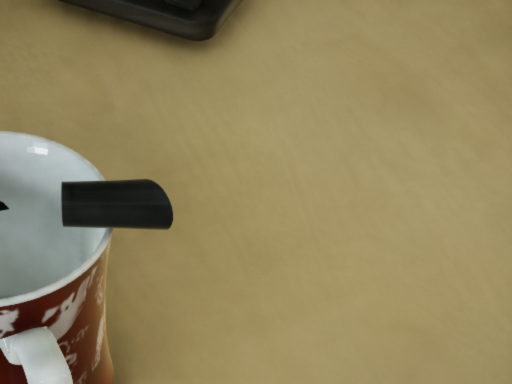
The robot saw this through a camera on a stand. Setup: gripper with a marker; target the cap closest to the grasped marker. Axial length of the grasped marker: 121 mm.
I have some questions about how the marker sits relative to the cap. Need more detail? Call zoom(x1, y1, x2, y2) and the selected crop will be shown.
zoom(0, 170, 100, 270)
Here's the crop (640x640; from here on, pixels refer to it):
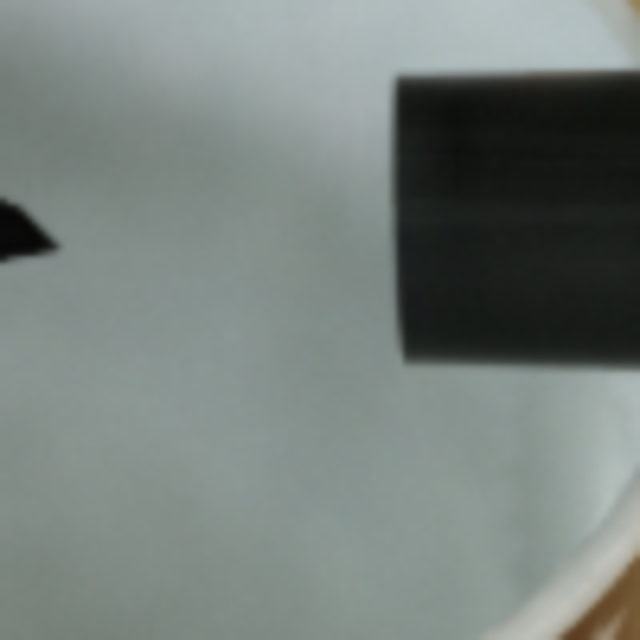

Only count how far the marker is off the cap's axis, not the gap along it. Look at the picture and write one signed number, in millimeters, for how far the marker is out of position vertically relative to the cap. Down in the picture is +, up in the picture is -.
+1.3 mm

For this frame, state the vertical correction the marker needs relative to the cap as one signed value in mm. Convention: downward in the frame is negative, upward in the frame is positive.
+1.3 mm

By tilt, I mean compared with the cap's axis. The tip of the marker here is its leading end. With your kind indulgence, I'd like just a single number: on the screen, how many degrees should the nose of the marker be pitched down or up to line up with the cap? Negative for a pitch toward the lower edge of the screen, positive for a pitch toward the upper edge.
+18°

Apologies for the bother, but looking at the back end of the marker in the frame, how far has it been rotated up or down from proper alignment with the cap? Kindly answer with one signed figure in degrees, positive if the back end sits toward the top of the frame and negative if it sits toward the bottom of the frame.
+18°

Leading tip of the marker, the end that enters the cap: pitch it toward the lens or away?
Toward the lens

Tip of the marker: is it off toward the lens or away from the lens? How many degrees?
Away from the lens, 12°

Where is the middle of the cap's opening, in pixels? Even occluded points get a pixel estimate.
(398, 220)

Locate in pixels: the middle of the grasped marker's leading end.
(63, 250)

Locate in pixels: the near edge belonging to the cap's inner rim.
(393, 220)

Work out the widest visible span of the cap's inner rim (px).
253 px

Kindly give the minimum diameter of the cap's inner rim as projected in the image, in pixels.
9 px

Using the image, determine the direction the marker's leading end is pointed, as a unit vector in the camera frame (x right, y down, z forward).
[0.91, 0.30, 0.30]

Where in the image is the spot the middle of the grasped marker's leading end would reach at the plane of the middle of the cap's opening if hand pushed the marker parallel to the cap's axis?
(401, 243)
